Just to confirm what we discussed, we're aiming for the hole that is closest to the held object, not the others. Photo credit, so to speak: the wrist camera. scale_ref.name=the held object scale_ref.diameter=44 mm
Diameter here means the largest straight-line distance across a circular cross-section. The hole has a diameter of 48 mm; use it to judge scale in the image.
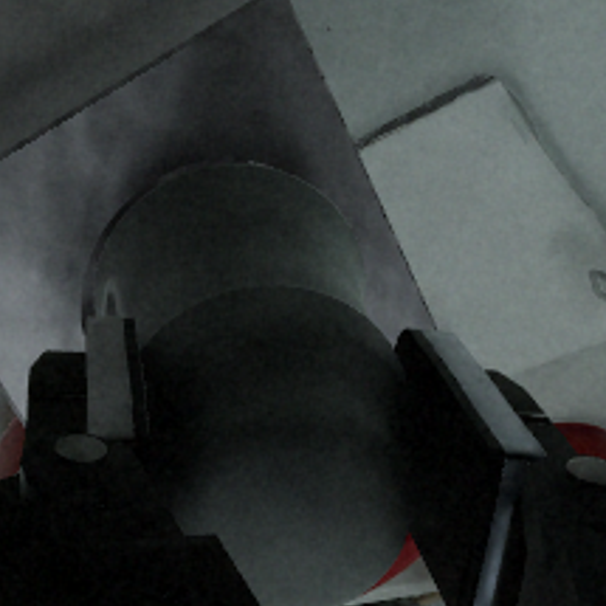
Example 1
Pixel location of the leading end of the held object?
x=227, y=291
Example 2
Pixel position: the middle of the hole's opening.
x=216, y=298
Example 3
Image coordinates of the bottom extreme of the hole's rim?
x=210, y=427
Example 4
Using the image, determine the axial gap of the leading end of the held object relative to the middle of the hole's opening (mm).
9.1 mm
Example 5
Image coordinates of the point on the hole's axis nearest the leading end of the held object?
x=234, y=313
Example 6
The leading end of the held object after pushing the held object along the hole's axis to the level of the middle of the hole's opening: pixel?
x=209, y=276
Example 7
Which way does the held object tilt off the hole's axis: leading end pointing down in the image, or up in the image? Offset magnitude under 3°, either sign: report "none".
up
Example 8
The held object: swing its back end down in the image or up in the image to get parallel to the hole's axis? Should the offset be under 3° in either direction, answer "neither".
up
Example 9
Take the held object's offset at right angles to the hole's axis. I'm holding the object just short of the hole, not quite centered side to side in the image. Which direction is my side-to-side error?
Leftward.
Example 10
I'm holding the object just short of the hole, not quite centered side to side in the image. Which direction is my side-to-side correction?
Rightward.
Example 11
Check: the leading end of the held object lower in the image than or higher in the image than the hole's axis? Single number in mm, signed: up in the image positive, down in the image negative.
4.0
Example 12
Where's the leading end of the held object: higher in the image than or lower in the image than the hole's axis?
higher
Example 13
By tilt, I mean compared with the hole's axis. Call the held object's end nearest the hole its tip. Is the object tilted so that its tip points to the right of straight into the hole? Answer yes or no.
yes
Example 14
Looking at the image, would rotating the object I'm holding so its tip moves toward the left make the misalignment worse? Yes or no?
No
